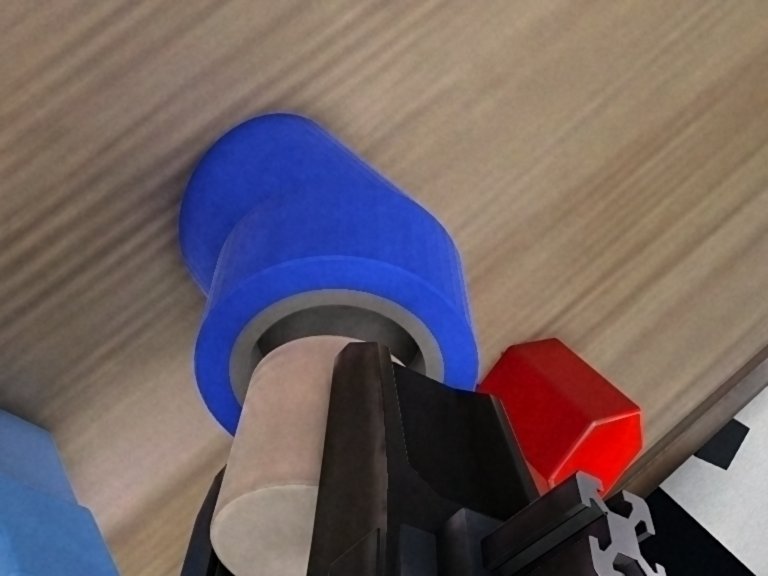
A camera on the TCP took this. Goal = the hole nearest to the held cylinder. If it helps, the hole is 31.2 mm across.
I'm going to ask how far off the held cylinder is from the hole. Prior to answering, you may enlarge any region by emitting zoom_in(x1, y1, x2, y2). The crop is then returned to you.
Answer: zoom_in(160, 140, 520, 500)
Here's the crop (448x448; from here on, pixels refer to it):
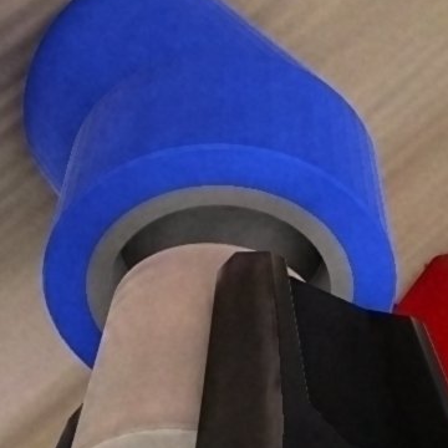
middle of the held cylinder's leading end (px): [218, 320]
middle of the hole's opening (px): [220, 294]
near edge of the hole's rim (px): [224, 204]
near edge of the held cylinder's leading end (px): [221, 240]
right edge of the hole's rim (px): [330, 297]
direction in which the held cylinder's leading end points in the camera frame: [0.07, -0.63, 0.78]
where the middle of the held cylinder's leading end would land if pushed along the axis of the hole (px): [220, 283]
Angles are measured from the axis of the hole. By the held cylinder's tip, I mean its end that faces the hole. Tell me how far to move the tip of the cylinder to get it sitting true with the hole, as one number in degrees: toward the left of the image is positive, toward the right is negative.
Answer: 5°
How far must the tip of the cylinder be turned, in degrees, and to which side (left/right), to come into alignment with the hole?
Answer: 5 degrees, left
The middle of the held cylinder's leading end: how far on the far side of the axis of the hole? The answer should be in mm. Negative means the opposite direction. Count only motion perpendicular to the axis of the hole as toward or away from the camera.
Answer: -2
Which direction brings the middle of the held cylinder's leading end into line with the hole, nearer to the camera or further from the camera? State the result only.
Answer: further
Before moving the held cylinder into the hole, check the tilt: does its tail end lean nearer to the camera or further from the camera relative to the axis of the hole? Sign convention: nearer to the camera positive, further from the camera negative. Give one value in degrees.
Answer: -4
